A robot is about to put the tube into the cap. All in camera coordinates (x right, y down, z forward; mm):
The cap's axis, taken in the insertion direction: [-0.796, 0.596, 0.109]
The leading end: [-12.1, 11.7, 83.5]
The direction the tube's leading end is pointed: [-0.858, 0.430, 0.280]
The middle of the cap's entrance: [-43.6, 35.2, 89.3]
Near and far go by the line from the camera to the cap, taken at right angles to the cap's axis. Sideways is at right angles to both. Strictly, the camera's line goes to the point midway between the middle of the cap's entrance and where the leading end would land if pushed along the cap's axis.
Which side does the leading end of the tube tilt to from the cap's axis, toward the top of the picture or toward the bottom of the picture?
up

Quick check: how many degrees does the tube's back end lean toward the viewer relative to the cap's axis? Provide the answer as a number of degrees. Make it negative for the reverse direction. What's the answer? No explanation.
10.1

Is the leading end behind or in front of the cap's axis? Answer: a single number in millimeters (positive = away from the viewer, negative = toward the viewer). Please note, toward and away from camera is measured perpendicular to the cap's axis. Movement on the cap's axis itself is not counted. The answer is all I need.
-1.5
